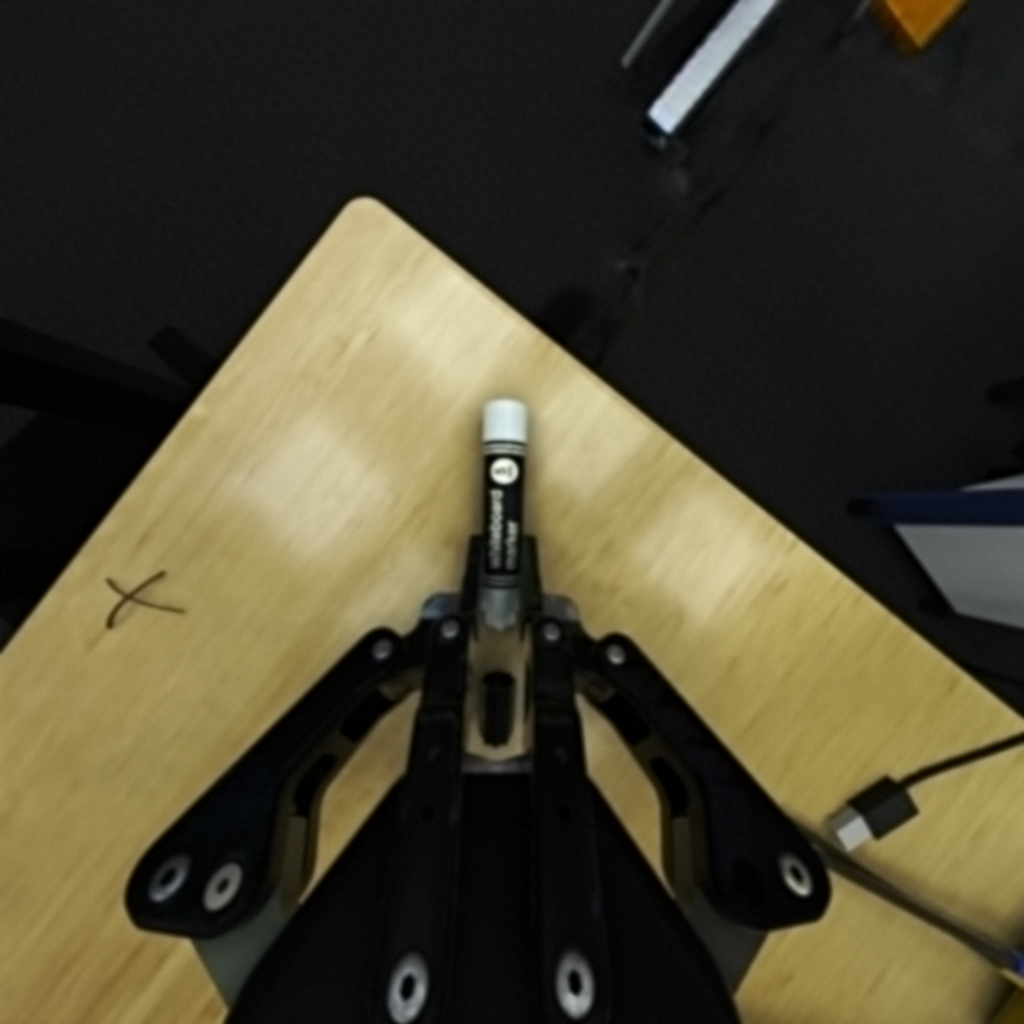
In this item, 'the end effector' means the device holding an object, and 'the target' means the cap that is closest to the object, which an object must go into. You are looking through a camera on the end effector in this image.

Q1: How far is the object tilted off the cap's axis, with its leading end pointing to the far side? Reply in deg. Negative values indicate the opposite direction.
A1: 1
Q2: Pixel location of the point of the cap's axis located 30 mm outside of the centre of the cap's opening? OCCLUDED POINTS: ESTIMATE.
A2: [500, 614]
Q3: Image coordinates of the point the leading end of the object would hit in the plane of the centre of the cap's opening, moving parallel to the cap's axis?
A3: [497, 681]
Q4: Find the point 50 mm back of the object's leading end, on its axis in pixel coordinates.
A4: [502, 518]
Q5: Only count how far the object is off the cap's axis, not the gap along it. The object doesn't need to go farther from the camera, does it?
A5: Yes, it does.
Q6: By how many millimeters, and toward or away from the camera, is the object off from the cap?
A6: 1.5 mm toward the camera.
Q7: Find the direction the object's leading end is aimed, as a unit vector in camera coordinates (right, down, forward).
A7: [-0.03, 1.00, 0.03]
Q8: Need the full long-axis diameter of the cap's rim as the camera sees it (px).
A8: 29 px
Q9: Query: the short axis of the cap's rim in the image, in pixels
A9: 17 px
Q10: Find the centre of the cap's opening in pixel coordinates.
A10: [498, 679]
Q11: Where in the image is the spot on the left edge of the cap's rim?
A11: [483, 679]
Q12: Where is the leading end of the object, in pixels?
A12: [499, 630]
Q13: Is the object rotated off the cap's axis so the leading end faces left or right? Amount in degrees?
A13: Right, 1°
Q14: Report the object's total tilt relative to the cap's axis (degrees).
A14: 1°
